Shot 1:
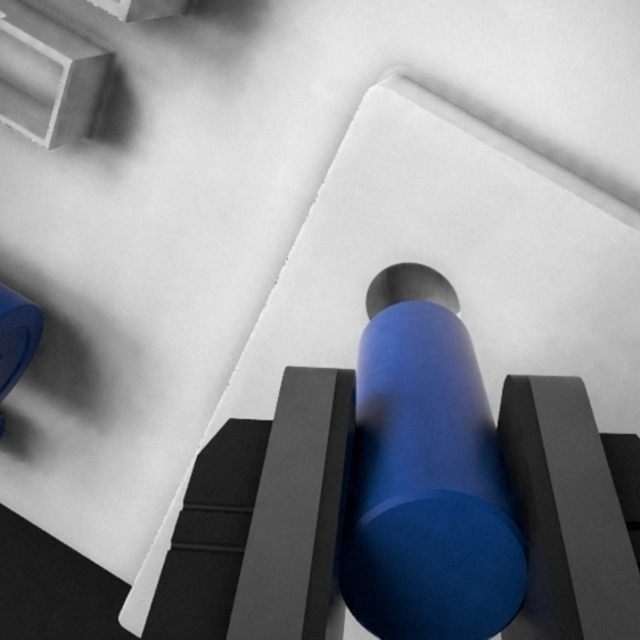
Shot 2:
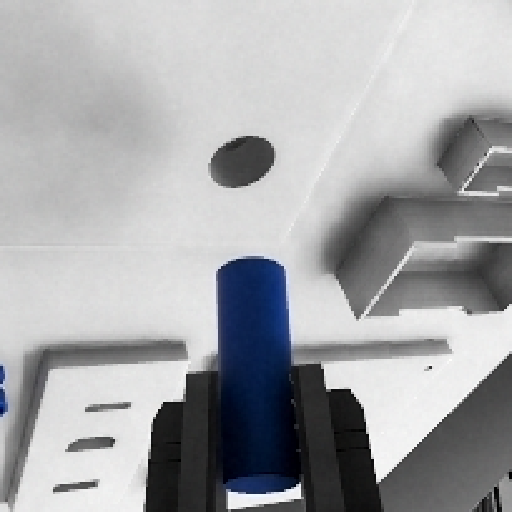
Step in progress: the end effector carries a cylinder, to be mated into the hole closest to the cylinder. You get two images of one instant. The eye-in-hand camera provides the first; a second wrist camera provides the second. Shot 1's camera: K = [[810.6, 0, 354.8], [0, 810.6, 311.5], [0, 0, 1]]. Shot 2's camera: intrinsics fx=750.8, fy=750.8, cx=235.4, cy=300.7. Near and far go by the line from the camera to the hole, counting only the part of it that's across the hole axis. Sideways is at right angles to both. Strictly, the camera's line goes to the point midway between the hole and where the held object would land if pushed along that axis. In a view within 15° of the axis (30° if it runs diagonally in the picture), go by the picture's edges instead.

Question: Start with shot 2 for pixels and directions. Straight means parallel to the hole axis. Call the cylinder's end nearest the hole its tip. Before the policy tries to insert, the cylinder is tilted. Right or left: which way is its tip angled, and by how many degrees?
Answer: Right, 16 degrees

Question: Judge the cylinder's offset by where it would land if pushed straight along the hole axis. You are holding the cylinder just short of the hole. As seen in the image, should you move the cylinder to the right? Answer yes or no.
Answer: Yes

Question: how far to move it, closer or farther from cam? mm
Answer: closer, 5.0 mm

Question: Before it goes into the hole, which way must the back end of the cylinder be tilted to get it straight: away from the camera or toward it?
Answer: The back end must be tilted 3° toward the camera.

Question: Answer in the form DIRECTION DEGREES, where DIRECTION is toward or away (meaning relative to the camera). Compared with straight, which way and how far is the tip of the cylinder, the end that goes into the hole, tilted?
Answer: toward 3
